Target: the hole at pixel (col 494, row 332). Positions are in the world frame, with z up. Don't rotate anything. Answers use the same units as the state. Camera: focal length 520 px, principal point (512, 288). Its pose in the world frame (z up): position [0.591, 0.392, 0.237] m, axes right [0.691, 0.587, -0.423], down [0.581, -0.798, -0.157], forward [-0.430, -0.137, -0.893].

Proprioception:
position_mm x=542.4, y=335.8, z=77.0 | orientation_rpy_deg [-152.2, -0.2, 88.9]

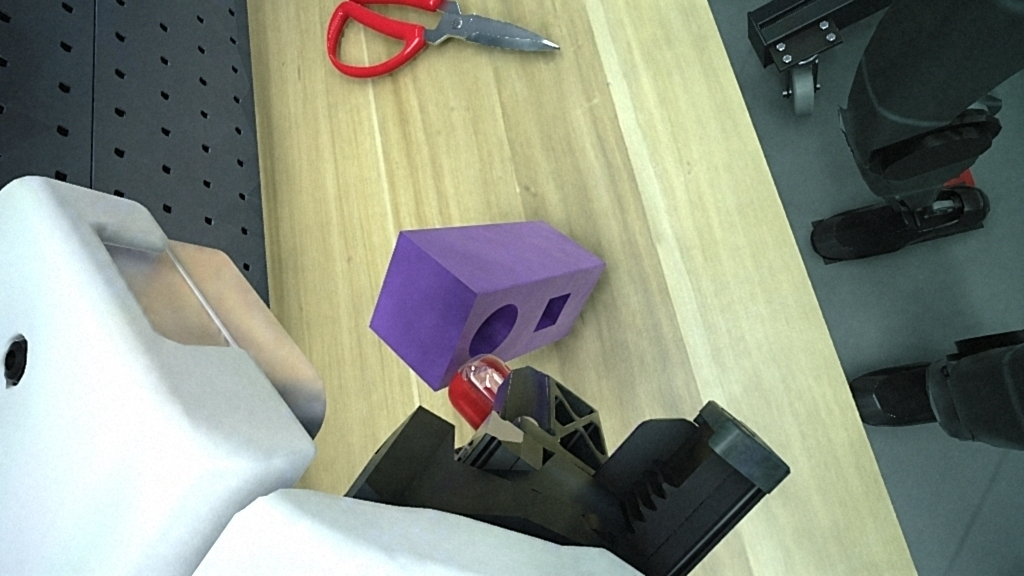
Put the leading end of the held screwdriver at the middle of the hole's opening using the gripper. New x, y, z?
x=537.6, y=350.2, z=67.7
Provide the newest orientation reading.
[-152.2, -0.2, 88.9]
